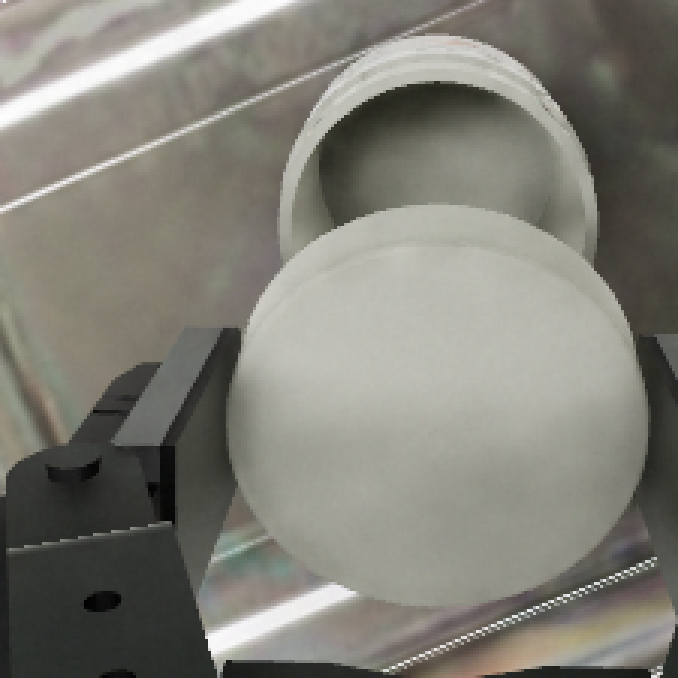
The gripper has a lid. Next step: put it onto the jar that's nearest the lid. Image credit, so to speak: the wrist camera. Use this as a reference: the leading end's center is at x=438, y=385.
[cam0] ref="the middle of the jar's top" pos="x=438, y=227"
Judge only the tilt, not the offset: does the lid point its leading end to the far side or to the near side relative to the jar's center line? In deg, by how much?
Near side, 11°

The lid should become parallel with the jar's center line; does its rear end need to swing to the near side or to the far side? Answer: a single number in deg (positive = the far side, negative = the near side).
-11

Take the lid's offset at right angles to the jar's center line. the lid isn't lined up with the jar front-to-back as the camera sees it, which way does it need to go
forward, toward the camera

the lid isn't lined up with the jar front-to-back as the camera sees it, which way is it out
back, away from the camera
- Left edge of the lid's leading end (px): x=240, y=388
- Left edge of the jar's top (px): x=277, y=232
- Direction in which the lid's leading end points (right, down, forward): [0.00, -0.30, 0.95]
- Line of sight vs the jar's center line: 14°

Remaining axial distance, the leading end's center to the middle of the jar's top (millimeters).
Unclear from nearly end-on: probably 9 to 27 mm. A look from the side would help.
